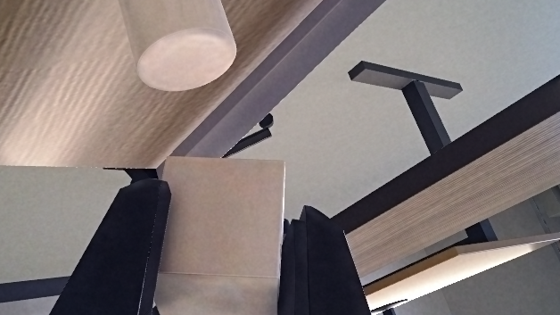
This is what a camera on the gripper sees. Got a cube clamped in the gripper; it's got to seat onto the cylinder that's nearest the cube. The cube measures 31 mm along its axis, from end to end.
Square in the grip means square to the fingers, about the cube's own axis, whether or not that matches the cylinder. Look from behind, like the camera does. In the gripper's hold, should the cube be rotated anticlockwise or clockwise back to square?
It should be rotated clockwise by 12.7 degrees.

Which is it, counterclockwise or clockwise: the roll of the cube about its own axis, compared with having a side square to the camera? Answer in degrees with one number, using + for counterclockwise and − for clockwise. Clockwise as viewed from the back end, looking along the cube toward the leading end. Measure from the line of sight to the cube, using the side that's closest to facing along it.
+7.8

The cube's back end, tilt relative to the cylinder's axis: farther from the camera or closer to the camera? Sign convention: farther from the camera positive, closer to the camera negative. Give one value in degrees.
-16.8

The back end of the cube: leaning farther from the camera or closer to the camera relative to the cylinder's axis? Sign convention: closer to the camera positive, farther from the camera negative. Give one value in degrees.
+16.8

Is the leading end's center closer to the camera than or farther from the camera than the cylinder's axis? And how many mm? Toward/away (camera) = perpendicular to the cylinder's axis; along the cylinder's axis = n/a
closer, 2 mm

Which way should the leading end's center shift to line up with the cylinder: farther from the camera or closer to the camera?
farther
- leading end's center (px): [229, 192]
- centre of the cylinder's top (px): [188, 63]
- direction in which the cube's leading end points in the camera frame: [0.07, -0.81, 0.58]
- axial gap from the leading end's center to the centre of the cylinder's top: 43 mm
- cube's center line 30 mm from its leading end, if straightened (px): [263, 303]
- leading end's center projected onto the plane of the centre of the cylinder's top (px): [187, 58]
